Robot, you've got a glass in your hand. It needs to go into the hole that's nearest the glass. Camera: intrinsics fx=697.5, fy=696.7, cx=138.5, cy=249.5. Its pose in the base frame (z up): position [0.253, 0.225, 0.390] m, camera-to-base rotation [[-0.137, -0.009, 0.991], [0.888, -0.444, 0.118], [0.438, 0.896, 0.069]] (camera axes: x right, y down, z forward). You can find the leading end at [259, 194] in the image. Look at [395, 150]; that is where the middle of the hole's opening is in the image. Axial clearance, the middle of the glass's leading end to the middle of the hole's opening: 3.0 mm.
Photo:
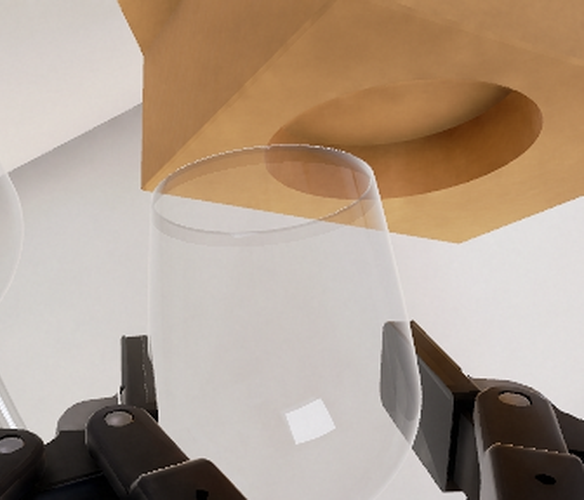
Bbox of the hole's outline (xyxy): [263, 79, 543, 199]
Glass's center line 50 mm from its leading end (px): [281, 408]
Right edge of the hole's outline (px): [539, 135]
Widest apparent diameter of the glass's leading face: 225 px
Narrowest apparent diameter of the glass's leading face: 85 px
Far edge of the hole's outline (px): [388, 198]
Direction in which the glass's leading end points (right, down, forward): [-0.04, -0.95, 0.32]
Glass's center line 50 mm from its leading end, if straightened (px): [268, 408]
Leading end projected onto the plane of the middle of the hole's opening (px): [259, 182]

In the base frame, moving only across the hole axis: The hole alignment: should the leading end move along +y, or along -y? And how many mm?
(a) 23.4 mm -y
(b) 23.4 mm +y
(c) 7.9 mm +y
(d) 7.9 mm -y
b

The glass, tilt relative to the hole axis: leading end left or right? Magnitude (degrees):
Left, 3 degrees

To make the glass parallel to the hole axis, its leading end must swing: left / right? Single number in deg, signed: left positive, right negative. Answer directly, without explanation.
-3

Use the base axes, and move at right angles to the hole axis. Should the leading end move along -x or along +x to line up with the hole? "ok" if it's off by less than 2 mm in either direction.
-x

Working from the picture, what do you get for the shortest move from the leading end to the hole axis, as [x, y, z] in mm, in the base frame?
[-20.7, 23.4, 5.4]

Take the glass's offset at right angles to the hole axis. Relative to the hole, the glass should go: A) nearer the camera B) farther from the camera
A

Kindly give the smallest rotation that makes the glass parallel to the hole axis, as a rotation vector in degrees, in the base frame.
[3, 0, 1]
